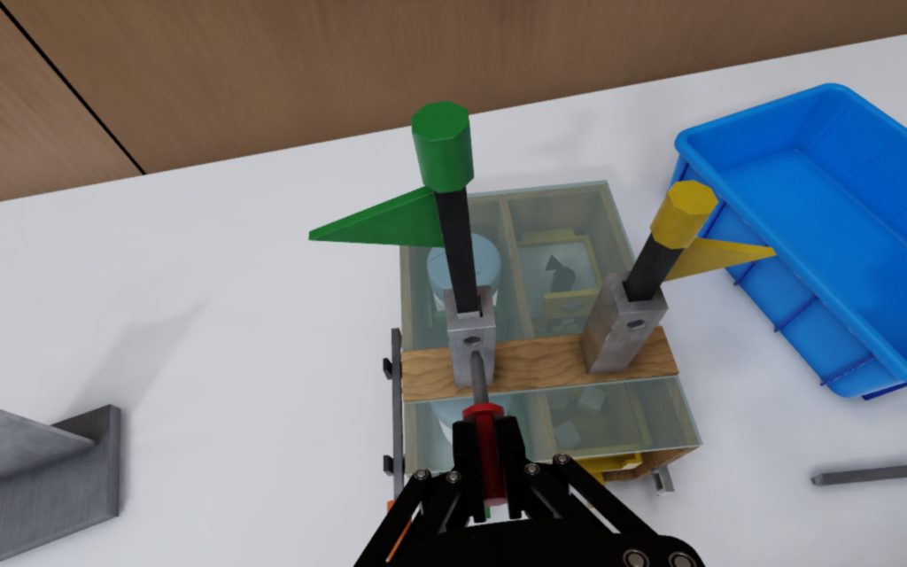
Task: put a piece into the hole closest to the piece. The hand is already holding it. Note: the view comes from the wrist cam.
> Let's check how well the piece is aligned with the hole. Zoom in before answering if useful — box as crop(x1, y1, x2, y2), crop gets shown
crop(430, 320, 530, 420)
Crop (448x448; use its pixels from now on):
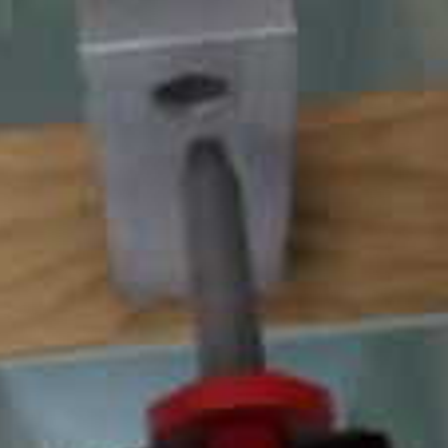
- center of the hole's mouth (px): (191, 95)
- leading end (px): (204, 143)
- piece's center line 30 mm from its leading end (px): (241, 444)
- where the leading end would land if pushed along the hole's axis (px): (200, 112)

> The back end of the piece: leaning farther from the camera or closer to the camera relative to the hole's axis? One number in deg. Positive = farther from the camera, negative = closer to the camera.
-6.7

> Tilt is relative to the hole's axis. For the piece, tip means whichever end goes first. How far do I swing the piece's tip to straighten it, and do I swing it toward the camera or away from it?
6.7°, toward the camera

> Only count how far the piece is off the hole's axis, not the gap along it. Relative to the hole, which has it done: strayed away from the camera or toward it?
away

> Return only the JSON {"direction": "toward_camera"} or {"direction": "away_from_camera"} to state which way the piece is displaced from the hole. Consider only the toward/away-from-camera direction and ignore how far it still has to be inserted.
{"direction": "away_from_camera"}
